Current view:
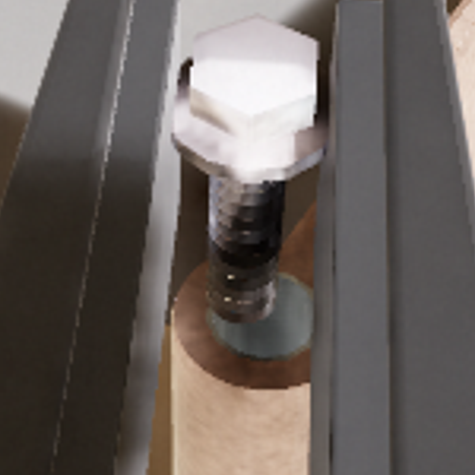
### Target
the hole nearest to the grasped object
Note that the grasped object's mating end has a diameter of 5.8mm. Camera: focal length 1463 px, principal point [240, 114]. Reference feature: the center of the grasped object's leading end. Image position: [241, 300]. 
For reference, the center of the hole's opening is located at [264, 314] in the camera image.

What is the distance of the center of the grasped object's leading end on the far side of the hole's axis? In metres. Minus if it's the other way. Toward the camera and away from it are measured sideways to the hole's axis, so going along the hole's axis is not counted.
-0.001
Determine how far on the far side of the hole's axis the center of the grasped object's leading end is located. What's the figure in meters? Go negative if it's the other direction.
-0.001
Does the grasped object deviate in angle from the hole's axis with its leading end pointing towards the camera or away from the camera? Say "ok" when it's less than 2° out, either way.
away
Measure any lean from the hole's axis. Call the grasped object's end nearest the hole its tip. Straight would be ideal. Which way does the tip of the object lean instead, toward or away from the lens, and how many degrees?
Away from the lens, 3°
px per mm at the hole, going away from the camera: 9.6
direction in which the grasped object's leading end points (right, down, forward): [-0.03, 0.68, 0.73]
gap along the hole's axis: 0.002 m
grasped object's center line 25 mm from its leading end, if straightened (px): [250, 77]
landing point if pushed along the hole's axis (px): [240, 318]
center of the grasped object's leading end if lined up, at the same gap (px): [265, 297]
